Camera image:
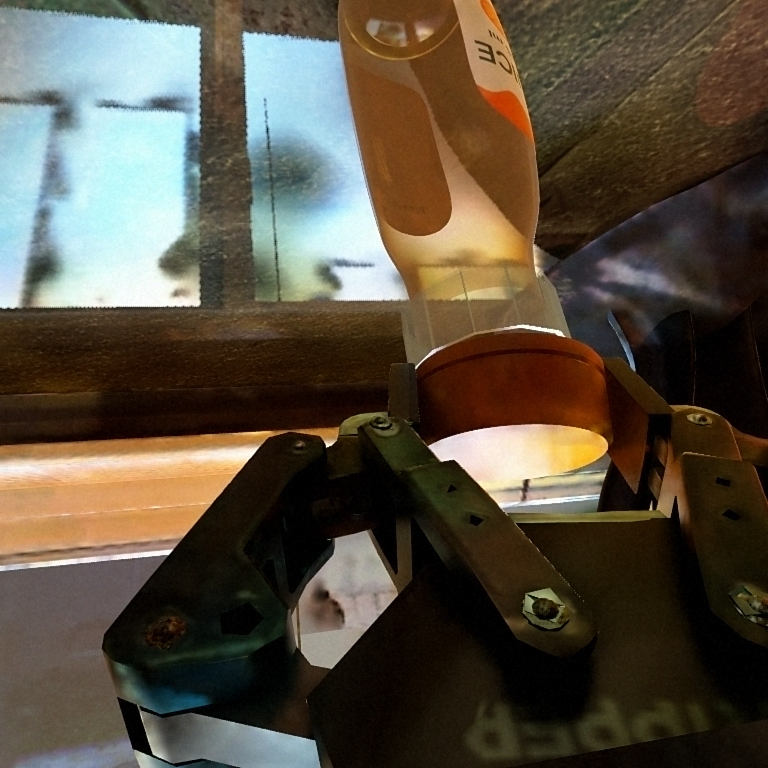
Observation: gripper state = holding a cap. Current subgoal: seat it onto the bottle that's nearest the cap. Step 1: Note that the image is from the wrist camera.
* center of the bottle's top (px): (490, 369)
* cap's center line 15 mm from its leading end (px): (508, 426)
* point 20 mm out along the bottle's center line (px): (505, 433)
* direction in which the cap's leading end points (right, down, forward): [0.00, -0.90, 0.43]
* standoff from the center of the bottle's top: 3.8 mm
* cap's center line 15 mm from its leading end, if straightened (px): (515, 426)
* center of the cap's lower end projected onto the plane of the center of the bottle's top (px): (500, 366)
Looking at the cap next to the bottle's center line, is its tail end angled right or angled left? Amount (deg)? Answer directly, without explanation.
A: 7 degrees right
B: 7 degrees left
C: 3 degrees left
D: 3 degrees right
B
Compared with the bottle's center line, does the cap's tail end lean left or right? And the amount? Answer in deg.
7 degrees left
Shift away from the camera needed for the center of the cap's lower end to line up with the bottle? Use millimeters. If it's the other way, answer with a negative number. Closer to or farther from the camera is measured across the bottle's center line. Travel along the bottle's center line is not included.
0.4
